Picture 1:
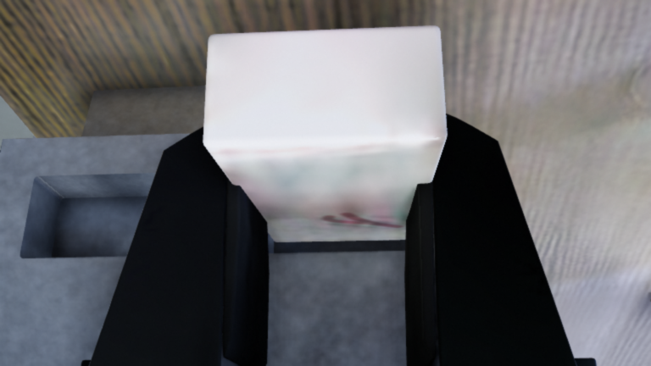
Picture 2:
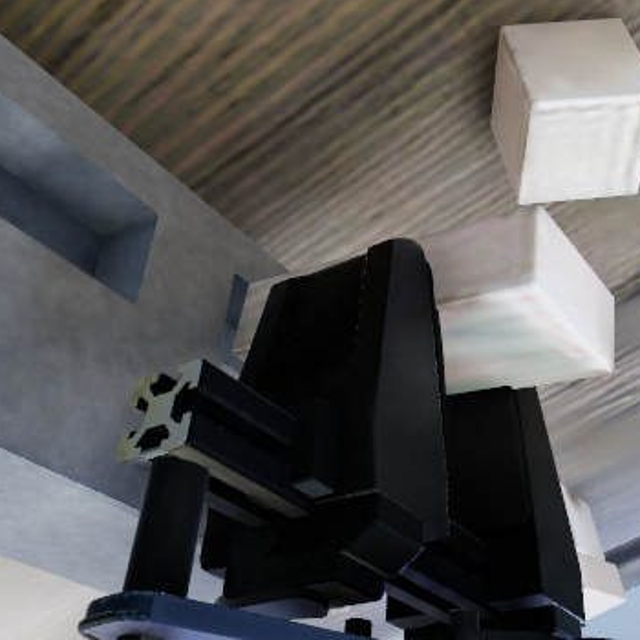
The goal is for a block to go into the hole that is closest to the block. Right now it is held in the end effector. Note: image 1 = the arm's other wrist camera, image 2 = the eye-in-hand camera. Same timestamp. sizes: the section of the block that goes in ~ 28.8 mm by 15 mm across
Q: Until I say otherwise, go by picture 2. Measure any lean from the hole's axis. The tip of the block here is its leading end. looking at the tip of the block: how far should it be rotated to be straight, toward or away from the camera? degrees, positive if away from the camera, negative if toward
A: -4.2°
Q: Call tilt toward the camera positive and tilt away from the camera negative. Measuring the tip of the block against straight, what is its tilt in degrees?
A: -4.2°
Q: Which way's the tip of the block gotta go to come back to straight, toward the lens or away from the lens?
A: Toward
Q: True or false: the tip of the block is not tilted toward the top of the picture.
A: False
